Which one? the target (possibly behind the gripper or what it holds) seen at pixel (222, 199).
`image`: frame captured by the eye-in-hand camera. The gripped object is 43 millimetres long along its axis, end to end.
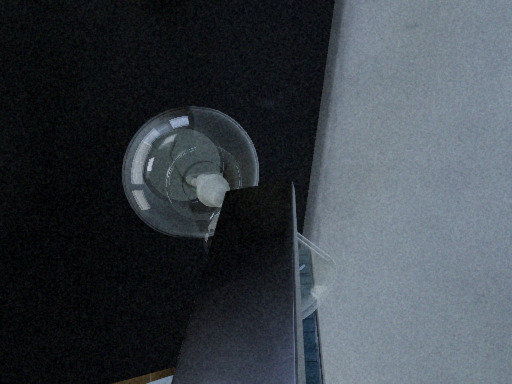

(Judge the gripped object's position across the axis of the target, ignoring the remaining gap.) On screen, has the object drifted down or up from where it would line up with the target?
Down
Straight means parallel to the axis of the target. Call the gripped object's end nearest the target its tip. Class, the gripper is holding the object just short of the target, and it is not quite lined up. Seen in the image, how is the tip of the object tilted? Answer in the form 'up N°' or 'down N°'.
up 11°
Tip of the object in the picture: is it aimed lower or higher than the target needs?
higher
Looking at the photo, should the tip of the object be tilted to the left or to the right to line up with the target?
To the right.
